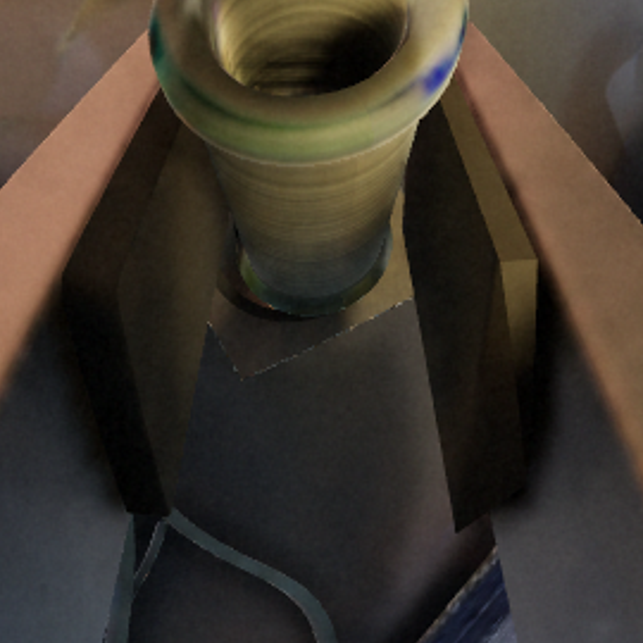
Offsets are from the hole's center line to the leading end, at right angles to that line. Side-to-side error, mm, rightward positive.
2.8 mm

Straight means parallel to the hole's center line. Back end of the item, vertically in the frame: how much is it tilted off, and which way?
21°, up

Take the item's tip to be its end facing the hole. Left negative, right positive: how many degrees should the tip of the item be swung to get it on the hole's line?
-4°

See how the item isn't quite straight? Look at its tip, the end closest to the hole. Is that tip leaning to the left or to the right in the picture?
Right

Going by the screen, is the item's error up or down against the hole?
The error is up on the screen.

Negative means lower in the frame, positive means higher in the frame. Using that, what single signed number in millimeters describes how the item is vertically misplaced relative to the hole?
+0.6 mm

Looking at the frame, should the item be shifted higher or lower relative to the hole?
Lower
